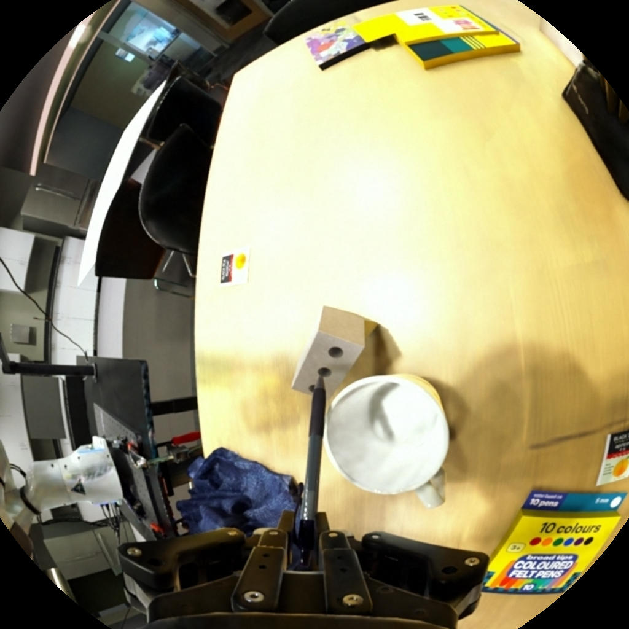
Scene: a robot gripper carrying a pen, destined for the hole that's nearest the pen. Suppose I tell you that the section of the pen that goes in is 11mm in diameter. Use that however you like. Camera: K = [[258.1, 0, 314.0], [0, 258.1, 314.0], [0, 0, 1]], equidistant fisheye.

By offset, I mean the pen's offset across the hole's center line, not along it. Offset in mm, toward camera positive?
4 mm

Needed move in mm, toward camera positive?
-4 mm

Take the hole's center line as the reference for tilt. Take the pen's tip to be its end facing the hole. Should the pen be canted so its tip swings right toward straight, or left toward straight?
Right

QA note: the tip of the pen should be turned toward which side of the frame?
Right

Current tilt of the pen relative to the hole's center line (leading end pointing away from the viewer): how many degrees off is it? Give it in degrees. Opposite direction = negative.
-6
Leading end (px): (320, 376)
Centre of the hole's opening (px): (324, 372)
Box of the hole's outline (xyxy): [317, 367, 331, 377]
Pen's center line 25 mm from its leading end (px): (318, 403)
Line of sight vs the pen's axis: 55 deg
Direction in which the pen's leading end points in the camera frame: [0.08, -0.65, 0.75]
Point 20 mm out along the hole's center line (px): (321, 390)
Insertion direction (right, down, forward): [0.14, -0.56, 0.82]
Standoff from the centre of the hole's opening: 9 mm
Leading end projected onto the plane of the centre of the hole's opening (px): (322, 368)
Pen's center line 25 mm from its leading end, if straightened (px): (316, 401)
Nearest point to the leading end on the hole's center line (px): (323, 380)
